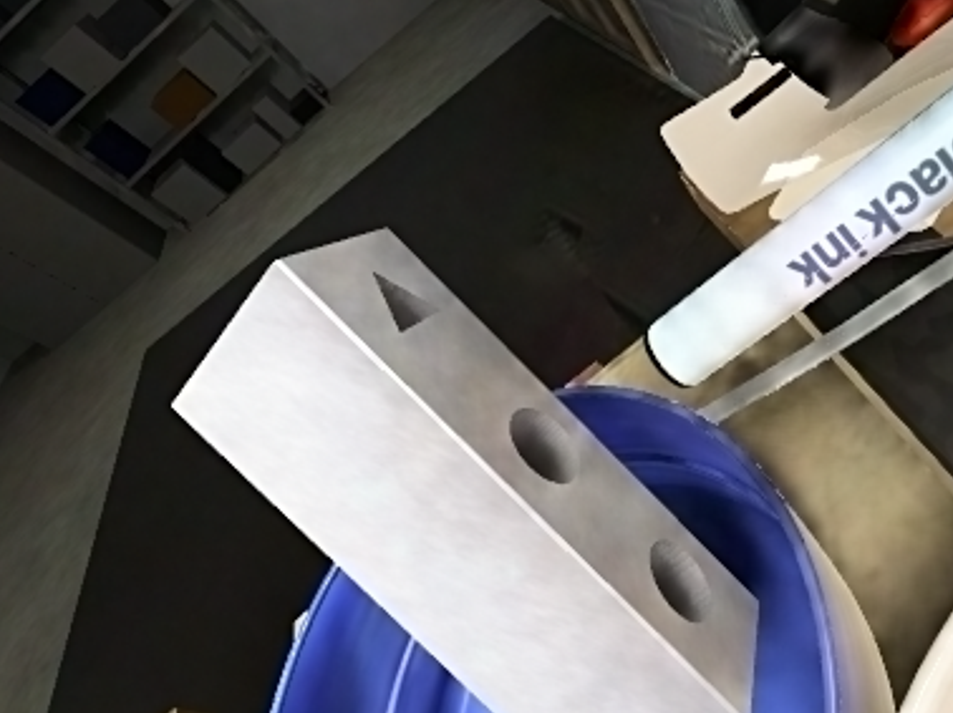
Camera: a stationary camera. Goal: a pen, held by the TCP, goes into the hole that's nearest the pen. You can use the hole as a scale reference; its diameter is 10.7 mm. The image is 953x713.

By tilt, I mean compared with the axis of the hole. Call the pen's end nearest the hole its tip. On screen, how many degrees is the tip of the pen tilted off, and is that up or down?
4°, up
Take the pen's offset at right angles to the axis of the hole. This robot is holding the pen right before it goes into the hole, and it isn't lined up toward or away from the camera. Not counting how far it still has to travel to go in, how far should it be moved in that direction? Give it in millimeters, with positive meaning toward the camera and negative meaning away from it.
+4.5 mm
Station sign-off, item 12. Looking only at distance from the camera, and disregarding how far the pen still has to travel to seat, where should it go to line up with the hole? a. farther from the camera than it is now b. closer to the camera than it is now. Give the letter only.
b
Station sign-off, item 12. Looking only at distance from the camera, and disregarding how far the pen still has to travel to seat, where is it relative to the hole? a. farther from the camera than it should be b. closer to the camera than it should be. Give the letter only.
a
